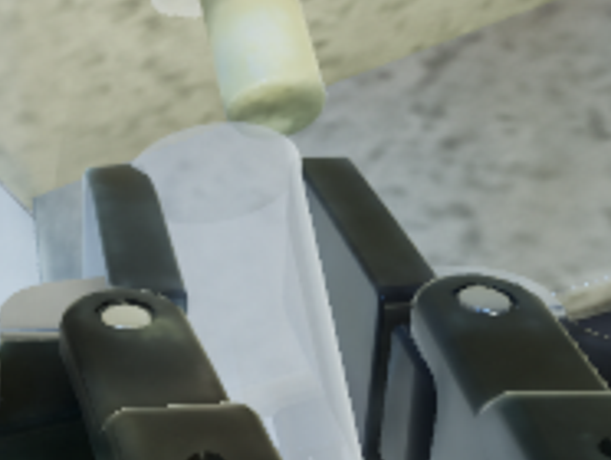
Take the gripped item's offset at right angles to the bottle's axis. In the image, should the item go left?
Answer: No

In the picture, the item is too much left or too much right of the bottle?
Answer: Too much left

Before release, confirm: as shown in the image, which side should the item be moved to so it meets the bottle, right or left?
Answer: Right

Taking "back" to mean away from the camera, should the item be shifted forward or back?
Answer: forward

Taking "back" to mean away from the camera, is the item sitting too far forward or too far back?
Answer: too far back

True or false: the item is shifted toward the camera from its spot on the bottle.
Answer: False
